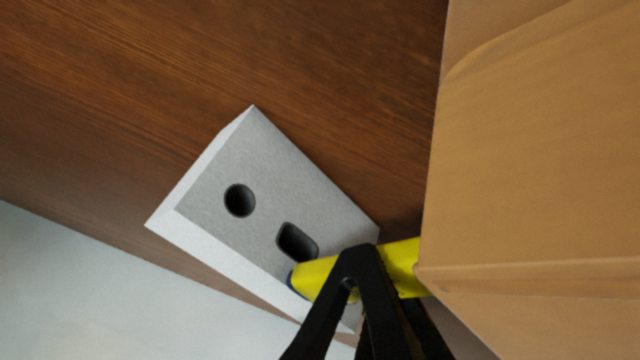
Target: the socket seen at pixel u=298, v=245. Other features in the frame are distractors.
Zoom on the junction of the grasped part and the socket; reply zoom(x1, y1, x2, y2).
zoom(160, 90, 430, 360)
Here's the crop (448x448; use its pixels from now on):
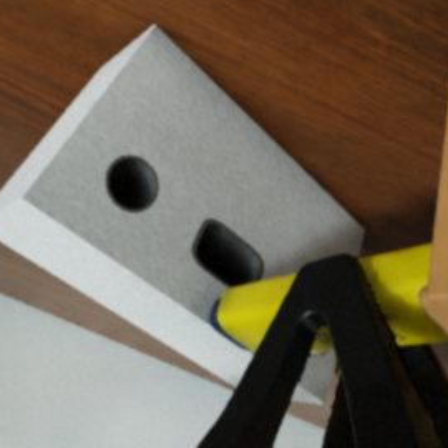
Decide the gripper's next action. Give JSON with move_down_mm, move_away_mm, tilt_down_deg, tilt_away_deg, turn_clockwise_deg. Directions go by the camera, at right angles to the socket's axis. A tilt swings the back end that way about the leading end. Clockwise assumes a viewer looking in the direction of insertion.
{"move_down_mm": -19.5, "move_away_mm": 5.8, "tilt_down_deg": 4, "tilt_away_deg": -6, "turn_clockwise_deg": 0}
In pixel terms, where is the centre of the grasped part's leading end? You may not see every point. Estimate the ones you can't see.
[230, 325]
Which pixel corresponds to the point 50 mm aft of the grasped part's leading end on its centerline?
[380, 302]
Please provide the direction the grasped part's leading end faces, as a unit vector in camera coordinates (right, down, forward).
[-0.74, 0.32, 0.59]
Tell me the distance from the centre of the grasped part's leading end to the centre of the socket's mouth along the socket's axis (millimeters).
5 mm
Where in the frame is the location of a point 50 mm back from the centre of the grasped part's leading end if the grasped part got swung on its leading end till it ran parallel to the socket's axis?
[372, 320]
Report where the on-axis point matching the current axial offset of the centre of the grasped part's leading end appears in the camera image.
[239, 256]
